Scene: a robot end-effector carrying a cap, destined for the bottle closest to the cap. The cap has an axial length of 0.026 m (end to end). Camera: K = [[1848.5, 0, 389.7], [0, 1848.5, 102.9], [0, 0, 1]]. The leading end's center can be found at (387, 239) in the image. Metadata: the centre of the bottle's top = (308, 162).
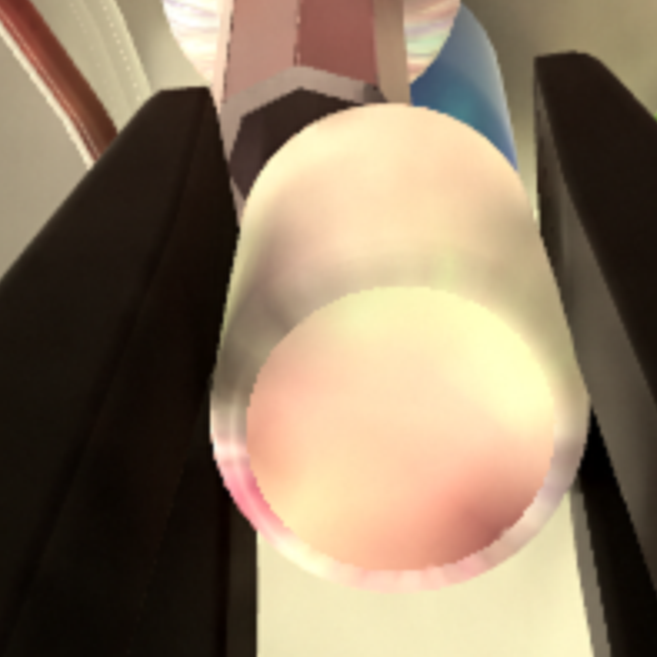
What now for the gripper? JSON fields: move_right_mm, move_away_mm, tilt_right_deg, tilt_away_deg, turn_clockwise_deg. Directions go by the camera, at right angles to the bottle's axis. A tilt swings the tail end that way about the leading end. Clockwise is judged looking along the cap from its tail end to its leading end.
{"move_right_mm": -4.5, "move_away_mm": -2.1, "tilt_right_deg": 0, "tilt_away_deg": 11, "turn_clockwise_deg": 0}

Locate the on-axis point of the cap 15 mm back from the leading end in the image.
(394, 337)

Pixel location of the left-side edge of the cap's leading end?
(239, 243)

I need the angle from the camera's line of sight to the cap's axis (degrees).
19

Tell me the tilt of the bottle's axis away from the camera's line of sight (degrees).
28

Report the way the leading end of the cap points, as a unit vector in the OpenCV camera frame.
[-0.02, -0.25, 0.97]

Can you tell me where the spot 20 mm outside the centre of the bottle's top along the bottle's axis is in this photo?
(305, 349)

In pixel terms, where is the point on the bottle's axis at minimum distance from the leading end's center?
(307, 209)

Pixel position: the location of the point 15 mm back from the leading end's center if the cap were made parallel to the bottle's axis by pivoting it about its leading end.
(396, 391)

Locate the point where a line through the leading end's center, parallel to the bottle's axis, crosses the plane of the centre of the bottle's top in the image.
(384, 191)
